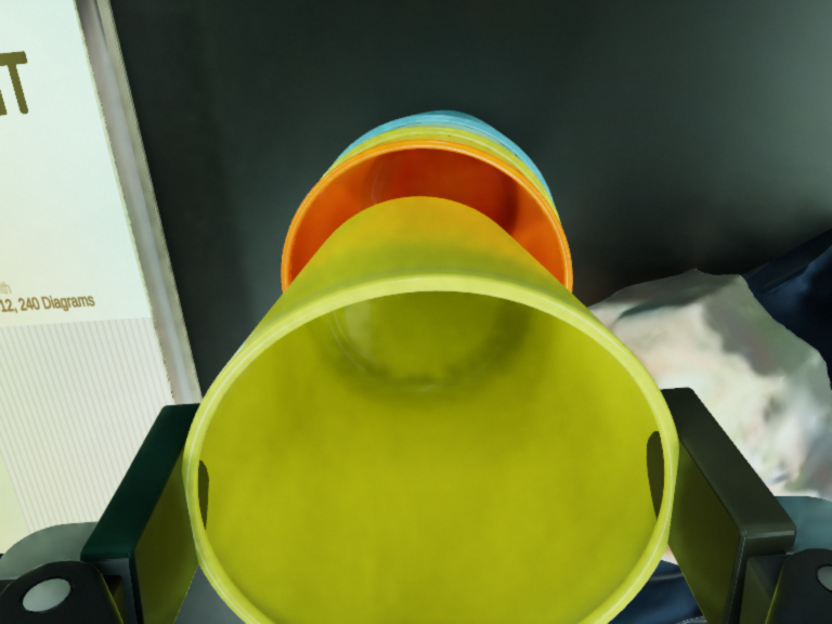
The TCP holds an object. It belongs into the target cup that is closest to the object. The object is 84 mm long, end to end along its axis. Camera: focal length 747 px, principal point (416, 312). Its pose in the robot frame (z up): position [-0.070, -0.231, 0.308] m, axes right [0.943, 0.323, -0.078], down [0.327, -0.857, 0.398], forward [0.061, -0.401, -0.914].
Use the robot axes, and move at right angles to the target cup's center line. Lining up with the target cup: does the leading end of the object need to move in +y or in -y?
+y
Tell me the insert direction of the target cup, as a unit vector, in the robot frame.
[0.00, 0.00, -1.00]
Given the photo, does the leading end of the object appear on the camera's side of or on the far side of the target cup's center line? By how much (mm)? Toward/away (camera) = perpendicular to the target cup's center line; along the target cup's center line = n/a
far side, 0.7 mm
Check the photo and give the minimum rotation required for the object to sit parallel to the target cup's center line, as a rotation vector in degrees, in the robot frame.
[1, -6, 0]
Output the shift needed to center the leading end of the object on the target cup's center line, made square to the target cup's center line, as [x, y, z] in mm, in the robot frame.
[0.9, 0.8, 0.0]
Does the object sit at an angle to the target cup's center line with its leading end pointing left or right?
left
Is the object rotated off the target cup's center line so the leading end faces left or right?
left
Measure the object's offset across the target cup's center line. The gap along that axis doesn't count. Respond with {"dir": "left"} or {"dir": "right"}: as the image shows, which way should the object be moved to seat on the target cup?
{"dir": "right"}
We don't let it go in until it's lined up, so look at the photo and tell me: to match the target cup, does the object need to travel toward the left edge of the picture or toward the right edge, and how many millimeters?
Toward the right edge, 1.0 mm
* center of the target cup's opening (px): (424, 287)
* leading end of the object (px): (418, 298)
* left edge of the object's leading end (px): (317, 283)
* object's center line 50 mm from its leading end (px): (425, 398)
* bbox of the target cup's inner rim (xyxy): [289, 148, 564, 407]
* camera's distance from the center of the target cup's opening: 19.9 cm
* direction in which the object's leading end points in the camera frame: [-0.02, -0.41, 0.91]
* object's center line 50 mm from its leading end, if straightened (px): (399, 396)
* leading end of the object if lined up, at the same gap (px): (422, 297)
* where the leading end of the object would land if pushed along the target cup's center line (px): (420, 288)
